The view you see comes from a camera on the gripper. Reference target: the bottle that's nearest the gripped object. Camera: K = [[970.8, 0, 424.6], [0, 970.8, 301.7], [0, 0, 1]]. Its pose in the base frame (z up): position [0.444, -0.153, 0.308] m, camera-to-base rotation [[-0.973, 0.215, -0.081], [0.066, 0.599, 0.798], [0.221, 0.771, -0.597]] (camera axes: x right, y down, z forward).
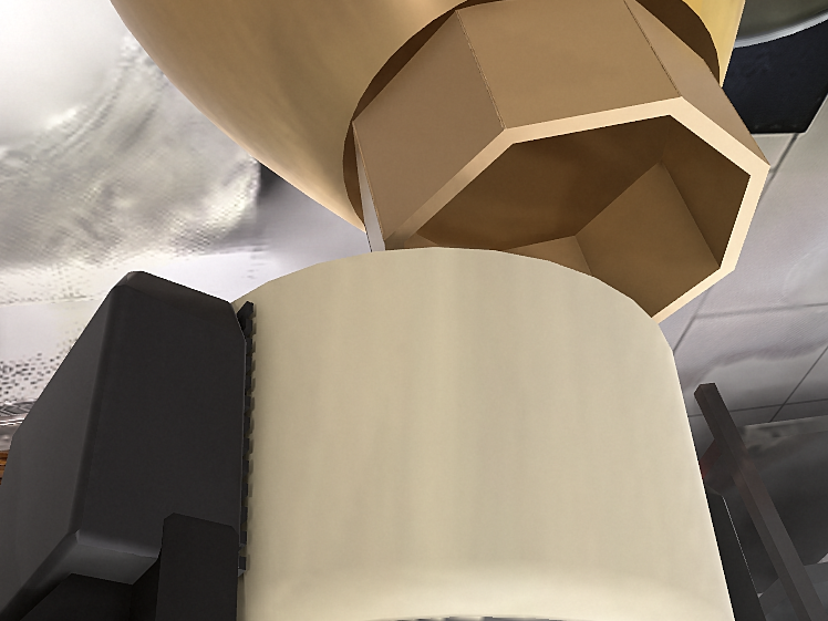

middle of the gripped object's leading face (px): [425, 394]
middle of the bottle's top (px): [574, 256]
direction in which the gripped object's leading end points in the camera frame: [-0.04, -0.79, 0.62]
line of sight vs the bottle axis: 54°
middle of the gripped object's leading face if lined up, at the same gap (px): [601, 322]
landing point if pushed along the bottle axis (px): [407, 327]
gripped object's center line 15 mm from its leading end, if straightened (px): [475, 581]
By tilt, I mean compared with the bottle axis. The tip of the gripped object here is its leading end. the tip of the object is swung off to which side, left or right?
right
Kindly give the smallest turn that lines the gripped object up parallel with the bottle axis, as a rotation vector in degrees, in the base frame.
[-1, -10, 0]
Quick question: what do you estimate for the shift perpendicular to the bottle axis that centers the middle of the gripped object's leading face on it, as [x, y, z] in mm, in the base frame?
[-13.6, -4.4, 0.0]
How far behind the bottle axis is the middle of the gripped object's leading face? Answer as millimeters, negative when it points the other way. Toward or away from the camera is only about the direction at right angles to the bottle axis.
1.8
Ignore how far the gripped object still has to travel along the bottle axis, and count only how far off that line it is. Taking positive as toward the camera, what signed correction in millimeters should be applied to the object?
+1.8 mm
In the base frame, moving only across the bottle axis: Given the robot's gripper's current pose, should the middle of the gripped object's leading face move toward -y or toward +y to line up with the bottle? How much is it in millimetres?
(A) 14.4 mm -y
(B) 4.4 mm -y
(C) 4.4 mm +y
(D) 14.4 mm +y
B
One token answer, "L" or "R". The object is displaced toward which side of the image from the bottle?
L
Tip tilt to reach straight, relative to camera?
3° toward the camera.
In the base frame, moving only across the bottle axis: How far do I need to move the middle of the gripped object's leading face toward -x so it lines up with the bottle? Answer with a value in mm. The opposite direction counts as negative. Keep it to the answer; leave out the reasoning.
13.6
